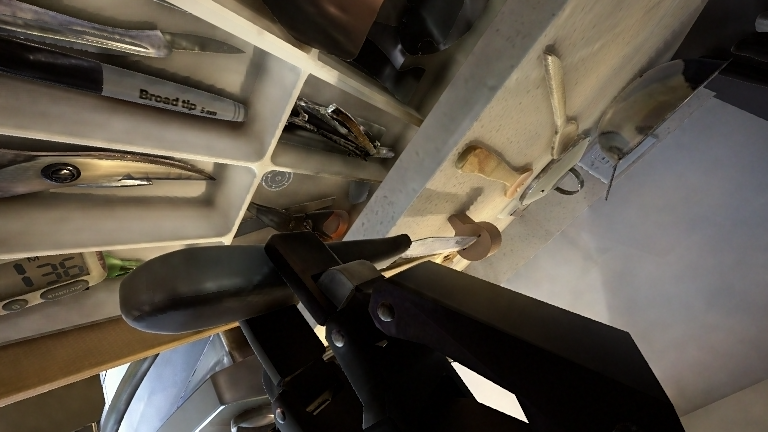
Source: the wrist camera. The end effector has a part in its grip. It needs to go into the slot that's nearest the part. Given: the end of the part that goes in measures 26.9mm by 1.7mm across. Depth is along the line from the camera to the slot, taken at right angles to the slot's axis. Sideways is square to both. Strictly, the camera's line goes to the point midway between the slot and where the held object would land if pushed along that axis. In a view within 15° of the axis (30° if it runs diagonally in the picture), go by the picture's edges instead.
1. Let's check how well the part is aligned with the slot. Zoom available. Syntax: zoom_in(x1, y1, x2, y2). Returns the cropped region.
zoom_in(400, 190, 500, 290)
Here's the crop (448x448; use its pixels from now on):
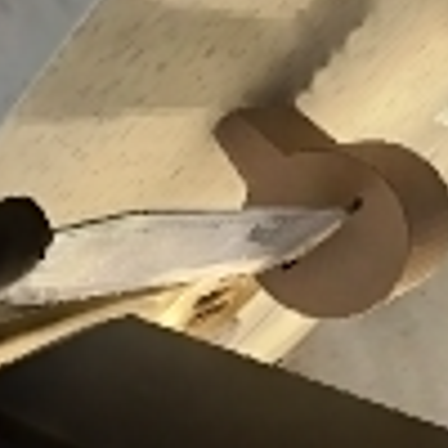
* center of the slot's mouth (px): (320, 235)
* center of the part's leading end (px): (315, 236)
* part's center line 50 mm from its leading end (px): (236, 251)
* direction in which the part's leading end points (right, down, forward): [0.60, 0.01, 0.80]
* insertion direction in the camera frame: [0.59, -0.03, 0.81]
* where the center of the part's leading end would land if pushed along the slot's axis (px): (319, 235)
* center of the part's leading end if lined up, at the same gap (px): (316, 236)
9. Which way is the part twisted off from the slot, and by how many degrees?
Clockwise, 5°
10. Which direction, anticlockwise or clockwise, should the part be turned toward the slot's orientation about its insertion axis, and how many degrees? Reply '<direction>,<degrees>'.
anticlockwise,5
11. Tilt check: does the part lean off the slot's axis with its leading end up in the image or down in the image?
down
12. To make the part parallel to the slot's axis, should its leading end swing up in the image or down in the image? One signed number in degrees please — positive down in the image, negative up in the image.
-3
